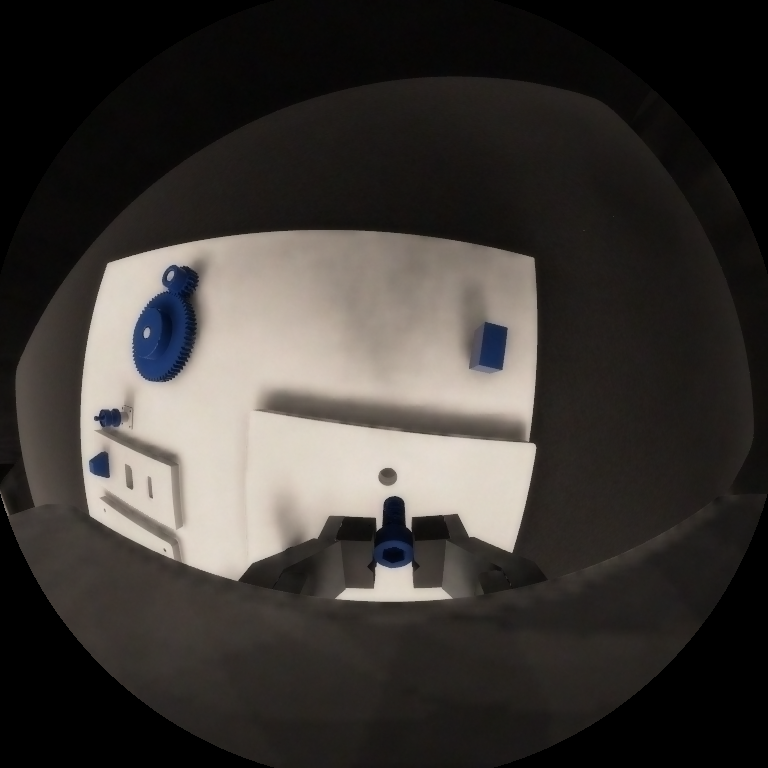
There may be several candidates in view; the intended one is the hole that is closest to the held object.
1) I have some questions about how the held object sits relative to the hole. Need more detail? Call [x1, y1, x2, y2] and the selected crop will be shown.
[320, 450, 460, 590]
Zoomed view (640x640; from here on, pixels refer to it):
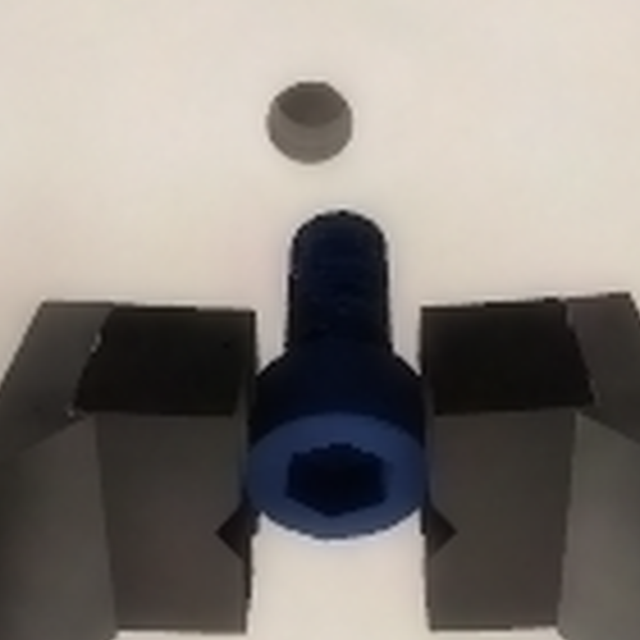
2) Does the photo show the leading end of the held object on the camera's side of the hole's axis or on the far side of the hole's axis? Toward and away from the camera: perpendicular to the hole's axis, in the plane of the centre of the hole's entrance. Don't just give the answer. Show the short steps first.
Leading end at (338,246), hole at (310,122)
Gap along the axis ≈ 28.8 mm
Pushed straight in, it lands at (339,146)
Its miss has a component of 22.5 px away from the camera
Scale that way ≈ 8.92 px/mm
Offset = 22.5 / 8.92 = 2.5 mm
So: far side
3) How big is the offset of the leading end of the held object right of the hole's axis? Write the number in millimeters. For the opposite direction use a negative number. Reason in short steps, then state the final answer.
Leading end at (338,246), hole at (310,122)
Gap along the axis ≈ 28.8 mm
Pushed straight in, it lands at (339,146)
Its miss has a component of 30.3 px right
Scale that way ≈ 9.51 px/mm
Offset = 30.3 / 9.51 = 3.2 mm
So: +3.2
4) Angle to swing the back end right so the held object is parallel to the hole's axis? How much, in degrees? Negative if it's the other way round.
-1
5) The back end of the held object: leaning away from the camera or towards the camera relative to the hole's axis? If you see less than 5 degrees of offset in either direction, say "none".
away
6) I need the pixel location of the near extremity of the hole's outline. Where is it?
(311,81)
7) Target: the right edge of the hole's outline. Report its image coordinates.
(353,124)
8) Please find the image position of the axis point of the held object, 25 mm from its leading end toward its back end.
(338,448)
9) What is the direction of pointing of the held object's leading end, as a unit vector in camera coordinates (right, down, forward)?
[0.03, -0.17, 0.99]
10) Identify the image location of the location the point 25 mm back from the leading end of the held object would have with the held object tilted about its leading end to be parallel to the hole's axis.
(337,383)
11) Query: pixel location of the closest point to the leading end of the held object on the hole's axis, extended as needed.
(301,217)
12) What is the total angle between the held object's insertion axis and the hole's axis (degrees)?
13 degrees
